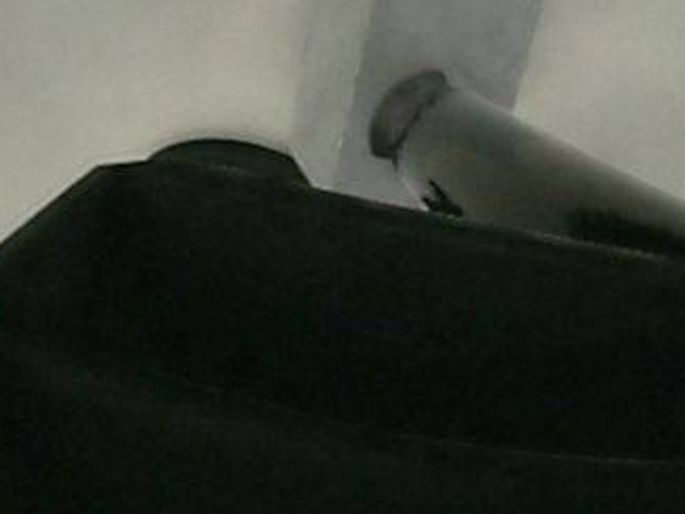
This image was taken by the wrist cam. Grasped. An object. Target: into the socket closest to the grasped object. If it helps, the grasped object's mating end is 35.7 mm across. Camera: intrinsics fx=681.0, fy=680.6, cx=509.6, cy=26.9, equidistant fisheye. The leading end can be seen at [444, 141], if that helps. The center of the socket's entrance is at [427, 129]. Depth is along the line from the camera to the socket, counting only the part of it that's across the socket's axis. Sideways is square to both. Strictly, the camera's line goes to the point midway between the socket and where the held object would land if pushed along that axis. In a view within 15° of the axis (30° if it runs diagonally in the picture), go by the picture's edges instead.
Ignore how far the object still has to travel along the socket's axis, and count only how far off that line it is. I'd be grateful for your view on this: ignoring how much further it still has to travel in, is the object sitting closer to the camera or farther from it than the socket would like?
farther

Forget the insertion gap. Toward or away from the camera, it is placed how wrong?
Too far away from the camera

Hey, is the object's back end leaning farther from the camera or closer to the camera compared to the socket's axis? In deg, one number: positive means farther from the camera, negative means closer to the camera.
-15

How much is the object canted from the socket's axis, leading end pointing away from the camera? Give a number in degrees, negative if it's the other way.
15

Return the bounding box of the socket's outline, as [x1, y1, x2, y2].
[368, 69, 481, 186]

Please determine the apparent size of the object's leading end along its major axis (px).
112 px

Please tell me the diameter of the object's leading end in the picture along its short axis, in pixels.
105 px

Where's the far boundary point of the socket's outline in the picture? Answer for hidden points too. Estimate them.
[466, 160]

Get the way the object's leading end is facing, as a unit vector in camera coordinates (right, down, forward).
[-0.35, -0.07, 0.93]

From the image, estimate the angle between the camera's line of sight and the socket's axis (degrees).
33°

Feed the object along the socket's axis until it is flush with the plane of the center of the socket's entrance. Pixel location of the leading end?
[436, 135]

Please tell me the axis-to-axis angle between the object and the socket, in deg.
15°
